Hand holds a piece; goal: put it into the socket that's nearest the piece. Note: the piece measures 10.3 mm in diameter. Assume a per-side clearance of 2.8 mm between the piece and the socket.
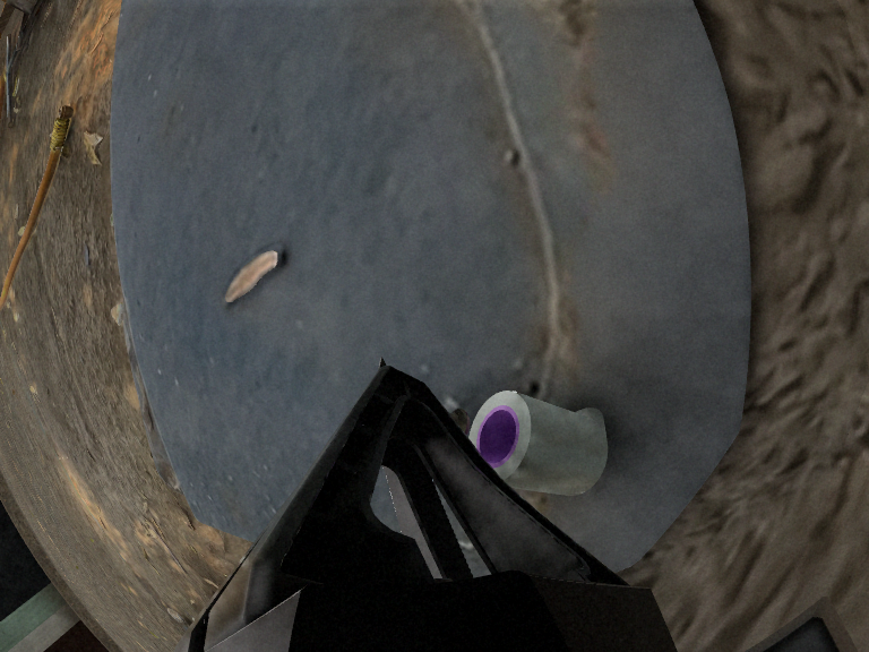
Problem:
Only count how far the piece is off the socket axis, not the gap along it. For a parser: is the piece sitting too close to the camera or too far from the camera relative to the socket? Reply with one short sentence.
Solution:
It is too far from the camera.
